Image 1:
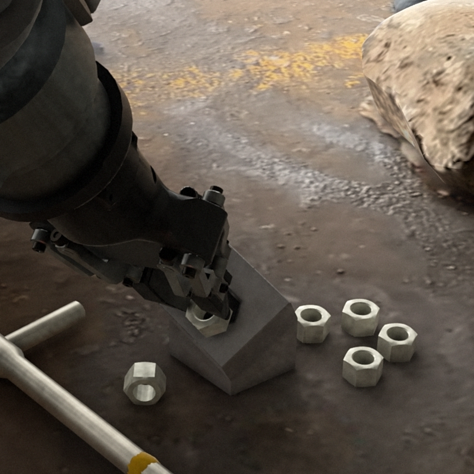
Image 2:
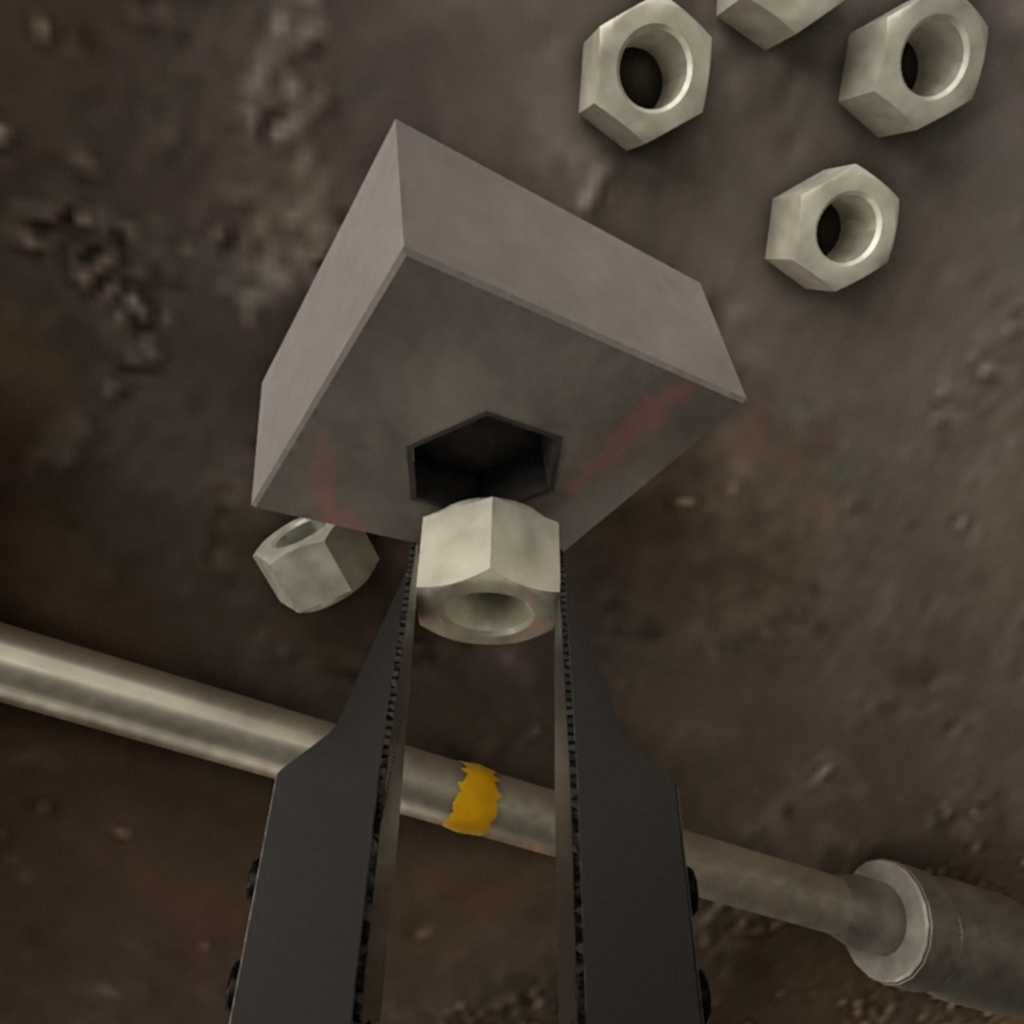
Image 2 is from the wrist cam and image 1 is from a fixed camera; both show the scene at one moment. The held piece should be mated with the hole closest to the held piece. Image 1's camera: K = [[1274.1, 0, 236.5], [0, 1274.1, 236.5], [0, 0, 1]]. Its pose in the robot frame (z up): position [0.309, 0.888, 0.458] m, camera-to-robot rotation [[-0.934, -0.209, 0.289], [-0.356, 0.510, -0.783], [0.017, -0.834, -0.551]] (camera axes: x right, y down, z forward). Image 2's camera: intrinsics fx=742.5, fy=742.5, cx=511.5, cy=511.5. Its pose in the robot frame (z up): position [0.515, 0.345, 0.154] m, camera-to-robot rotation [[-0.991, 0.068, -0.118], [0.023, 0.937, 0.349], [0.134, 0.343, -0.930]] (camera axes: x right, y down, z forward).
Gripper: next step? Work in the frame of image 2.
Swing the held piece's tail end 7.6° to the right, pivoting on its leading end. Move the held piece 8.7 mm toward the viewer. Then guide it straight in.
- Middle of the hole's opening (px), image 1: (219, 307)
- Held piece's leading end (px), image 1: (213, 318)
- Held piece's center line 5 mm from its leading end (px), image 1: (210, 315)
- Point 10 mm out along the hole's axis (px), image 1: (215, 300)
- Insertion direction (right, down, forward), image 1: [0.19, 0.38, 0.90]
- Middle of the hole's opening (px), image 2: (484, 469)
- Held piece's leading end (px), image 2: (490, 532)
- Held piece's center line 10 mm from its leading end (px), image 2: (488, 590)
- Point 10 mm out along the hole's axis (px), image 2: (491, 526)
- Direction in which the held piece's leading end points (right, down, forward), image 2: [0.01, -0.82, 0.58]
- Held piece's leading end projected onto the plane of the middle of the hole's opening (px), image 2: (486, 503)
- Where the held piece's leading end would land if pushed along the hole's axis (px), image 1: (215, 322)
